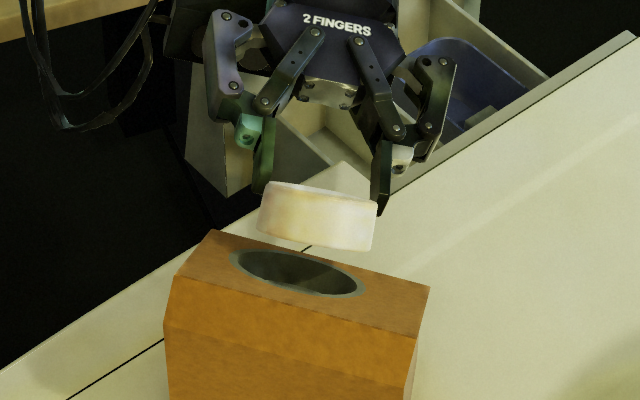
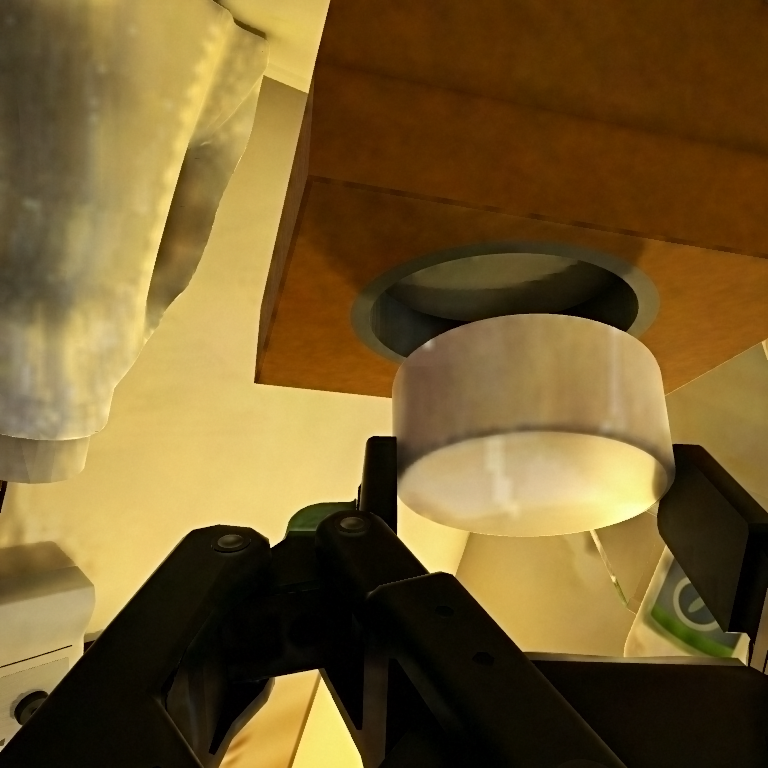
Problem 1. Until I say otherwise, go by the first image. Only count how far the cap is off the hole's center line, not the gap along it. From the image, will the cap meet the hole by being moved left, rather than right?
Yes
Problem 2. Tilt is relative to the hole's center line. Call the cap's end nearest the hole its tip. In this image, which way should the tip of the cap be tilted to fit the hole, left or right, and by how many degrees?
Left, 3 degrees
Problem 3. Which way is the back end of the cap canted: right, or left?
It's canted left.
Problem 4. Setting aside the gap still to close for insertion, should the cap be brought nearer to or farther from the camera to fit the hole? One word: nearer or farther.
nearer
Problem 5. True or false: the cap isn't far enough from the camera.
False
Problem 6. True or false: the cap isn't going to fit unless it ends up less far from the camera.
True
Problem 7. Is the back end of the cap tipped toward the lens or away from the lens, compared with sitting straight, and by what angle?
Away from the lens, 9°
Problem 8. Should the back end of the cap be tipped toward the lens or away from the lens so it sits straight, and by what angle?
Toward the lens, 9°
